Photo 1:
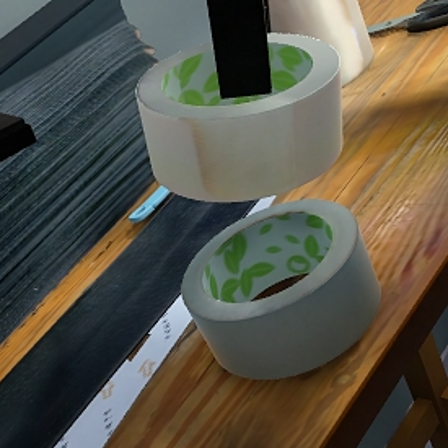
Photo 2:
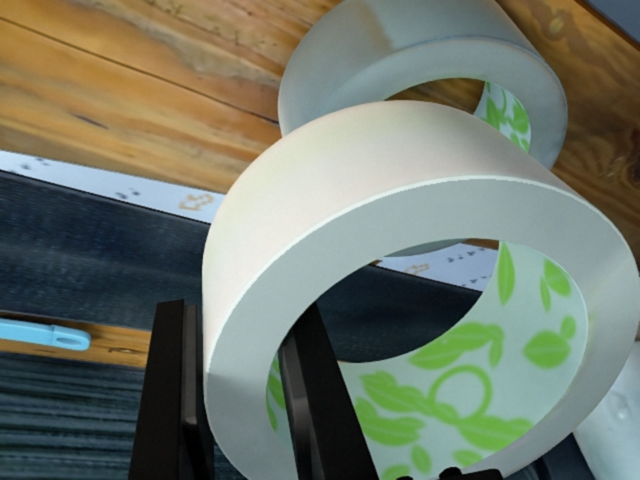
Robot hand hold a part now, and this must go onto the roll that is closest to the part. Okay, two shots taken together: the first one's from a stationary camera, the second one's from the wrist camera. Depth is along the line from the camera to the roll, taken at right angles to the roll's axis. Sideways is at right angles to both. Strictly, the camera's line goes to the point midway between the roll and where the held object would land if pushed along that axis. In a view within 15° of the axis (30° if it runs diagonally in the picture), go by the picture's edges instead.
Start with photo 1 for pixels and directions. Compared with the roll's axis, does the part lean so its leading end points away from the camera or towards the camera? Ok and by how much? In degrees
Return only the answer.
Away, 5°

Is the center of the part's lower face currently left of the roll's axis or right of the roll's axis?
Right

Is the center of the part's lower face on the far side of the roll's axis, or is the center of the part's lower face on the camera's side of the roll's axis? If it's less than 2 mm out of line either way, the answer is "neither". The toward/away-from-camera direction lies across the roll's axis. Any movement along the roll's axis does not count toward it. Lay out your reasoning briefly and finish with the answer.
Photo 1: leading end at [245, 151], roll at [265, 255]
Photo 2: leading end at [378, 269], roll at [430, 167]
Let g be the gap along the axis, d the offset away from photo 1's camera, and s the offset to the right in photo 1
s ≈ 14.6 mm
In photo 1 it looks 56.8 mm out along the axis: 0.85 g + 0.52 d - 0.01 s = 56.8
In photo 2 it looks -26.3 mm across the axis (right is positive): -0.98 d + 0.19 s = -26.3
Solving: g = 48.8 mm, d = 29.7 mm
Final answer: Far side

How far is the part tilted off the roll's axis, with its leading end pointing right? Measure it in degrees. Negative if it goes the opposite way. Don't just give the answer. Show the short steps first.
Leading end at [245, 151]
30 mm back along its center line: [239, 100]
If it were straight, that would be at [223, 104]
The difference has a component of 15.9 px right
At about 1.93 px/mm, that's 15.9 / 1.93 = 8.2 mm
Its rear end leans asin(8.2 / 30) = 16° that way, so its leading end points left
Final answer: -16

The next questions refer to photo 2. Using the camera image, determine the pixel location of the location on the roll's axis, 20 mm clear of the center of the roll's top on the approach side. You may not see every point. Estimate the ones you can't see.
[447, 205]

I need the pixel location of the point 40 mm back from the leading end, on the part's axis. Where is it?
[422, 362]

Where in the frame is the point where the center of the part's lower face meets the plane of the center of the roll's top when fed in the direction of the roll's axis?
[346, 164]

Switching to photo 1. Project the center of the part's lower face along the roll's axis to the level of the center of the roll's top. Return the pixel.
[277, 221]

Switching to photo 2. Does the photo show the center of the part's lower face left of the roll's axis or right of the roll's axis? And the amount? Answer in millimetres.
Left, 28.0 mm

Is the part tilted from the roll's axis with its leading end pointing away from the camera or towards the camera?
Away

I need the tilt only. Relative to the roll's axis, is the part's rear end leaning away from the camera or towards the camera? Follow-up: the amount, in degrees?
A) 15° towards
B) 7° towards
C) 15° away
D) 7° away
A
